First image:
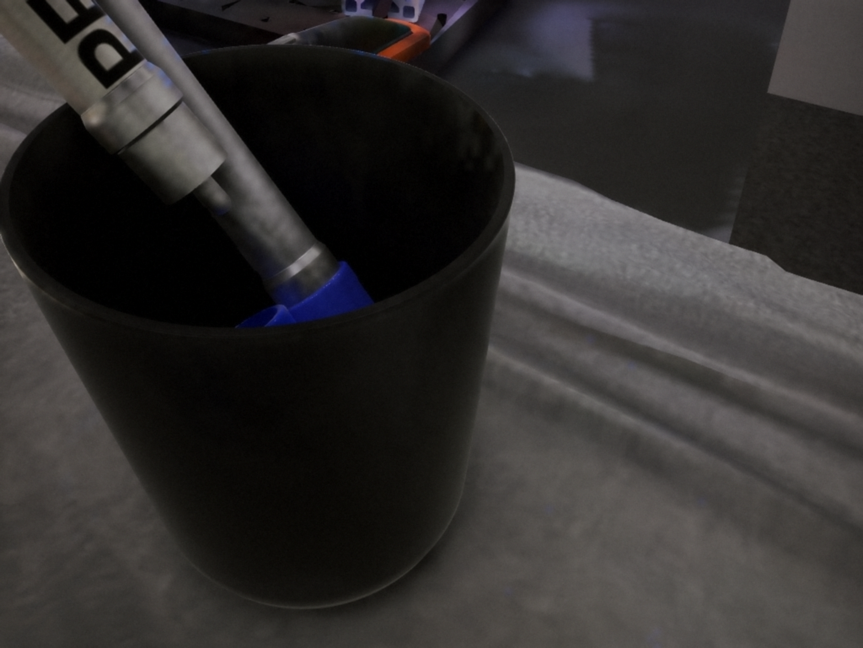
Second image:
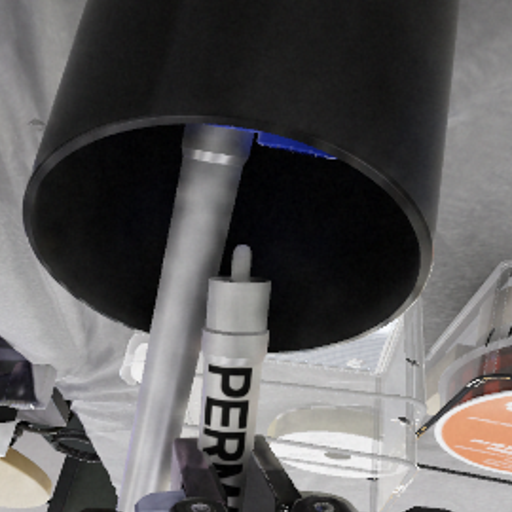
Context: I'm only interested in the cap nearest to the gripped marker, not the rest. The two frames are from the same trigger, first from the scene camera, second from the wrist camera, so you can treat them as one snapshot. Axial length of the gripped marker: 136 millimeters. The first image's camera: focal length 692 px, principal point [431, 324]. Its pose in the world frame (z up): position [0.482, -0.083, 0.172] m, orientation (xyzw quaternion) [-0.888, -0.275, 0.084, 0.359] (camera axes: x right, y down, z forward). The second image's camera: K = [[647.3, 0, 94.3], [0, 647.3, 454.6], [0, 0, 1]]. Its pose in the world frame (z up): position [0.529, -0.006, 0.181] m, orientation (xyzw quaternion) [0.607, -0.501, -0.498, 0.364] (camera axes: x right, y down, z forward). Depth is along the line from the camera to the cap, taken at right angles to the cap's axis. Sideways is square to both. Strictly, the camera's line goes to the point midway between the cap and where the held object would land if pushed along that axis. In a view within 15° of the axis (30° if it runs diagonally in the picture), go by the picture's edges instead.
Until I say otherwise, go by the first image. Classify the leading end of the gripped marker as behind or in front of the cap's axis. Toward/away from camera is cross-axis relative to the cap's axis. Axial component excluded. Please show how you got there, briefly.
The first image: leading end at [227, 211], cap at [244, 331]
The second image: leading end at [243, 244], cap at [296, 151]
Let g be the gap along the axis, d the offset away from the first image's camera, and s the offset to the right in the first image
s ≈ 10.1 mm
In the first image it looks 18.8 mm out along the axis: 0.98 g + 0.2 d - 0.01 s = 18.8
In the second image it looks -5.4 mm across the axis (right is positive): -0.56 d - 0.83 s = -5.4
Solving: g = 20.4 mm, d = -5.3 mm
=> in front
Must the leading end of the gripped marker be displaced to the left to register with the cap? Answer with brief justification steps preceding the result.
Leading end at [227, 211], cap at [244, 331]
Gap along the axis ≈ 20.3 mm
Pushed straight in, it lands at [292, 305]
Its miss has a component of 54.6 px to the right
Scale that way ≈ 5.4 px/mm
Offset = 54.6 / 5.4 = 10.1 mm
=> yes
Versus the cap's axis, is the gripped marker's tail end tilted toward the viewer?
yes
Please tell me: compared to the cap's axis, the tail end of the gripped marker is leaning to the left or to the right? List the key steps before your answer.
Leading end at [227, 211]
30 mm back along its center line: [93, 65]
If it were straight, that would be at [116, 53]
The difference has a component of 26.6 px to the left
At about 6.41 px/mm, that's 26.6 / 6.41 = 4.1 mm
Its tail end leans asin(4.1 / 30) = 8° that way, so its leading end points to the right
=> left
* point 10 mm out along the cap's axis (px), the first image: [212, 288]
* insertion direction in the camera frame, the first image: [0.50, 0.80, 0.34]
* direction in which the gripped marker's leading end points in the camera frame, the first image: [0.55, 0.68, 0.48]
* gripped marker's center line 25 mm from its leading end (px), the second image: [233, 355]
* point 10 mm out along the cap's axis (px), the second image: [282, 199]
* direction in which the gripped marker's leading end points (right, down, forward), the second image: [0.01, -0.93, -0.37]
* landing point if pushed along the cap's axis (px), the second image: [271, 144]
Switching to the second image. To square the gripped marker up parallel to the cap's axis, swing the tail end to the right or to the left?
left
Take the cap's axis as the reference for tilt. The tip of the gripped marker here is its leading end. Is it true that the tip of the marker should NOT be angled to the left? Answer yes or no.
yes
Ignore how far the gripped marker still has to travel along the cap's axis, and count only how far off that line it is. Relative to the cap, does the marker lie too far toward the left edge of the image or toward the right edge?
It lies too far toward the left edge.
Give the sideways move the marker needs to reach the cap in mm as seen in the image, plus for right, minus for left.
+5.5 mm
